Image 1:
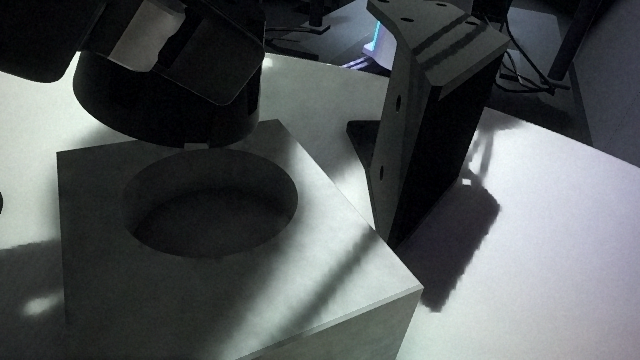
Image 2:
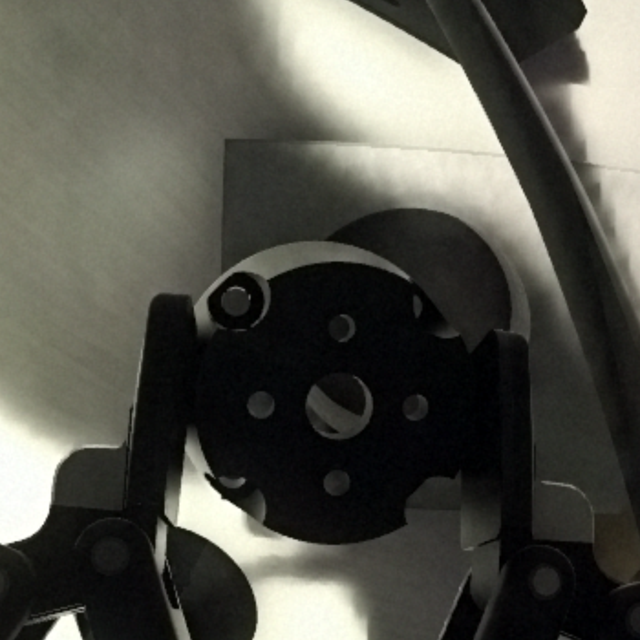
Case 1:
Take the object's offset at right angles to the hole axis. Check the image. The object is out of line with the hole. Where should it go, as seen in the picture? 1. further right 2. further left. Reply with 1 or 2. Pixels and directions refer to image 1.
1
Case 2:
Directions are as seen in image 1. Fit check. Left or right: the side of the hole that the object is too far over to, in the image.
Left
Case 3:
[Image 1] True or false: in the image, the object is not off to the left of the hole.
False
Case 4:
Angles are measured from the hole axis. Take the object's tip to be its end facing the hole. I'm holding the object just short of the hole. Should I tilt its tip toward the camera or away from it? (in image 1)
Toward the camera.
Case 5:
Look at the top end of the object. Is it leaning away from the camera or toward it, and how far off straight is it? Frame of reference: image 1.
Toward the camera, 5 degrees
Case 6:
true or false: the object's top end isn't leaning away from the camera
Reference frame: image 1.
true
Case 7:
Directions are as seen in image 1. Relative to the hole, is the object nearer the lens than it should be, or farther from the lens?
Farther
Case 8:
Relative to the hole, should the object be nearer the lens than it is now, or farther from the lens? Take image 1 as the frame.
Nearer
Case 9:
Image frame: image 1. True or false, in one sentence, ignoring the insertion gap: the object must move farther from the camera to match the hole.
False, it must not move farther from the camera.
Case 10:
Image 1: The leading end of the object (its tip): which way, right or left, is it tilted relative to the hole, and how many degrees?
Left, 13°
